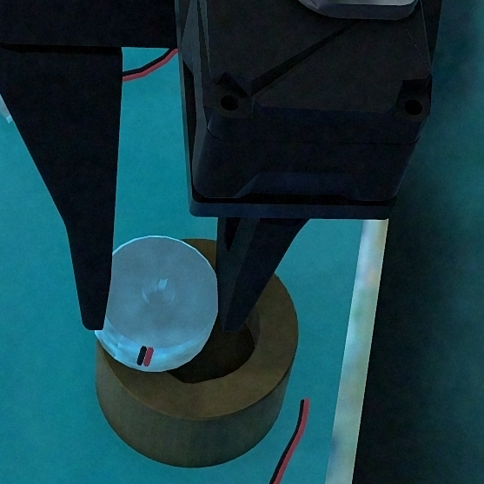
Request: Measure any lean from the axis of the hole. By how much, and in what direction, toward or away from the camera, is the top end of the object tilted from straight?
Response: 5° toward the camera
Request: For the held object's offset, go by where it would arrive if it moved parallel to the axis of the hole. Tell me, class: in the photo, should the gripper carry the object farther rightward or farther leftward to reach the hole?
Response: It should carry it farther rightward.
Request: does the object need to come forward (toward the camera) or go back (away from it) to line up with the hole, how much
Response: back, 1.6 mm
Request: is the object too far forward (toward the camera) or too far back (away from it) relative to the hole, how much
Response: too far forward, 1.6 mm
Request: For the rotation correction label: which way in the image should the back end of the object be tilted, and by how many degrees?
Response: Left, 4°
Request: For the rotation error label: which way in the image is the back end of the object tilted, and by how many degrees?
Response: Right, 4°
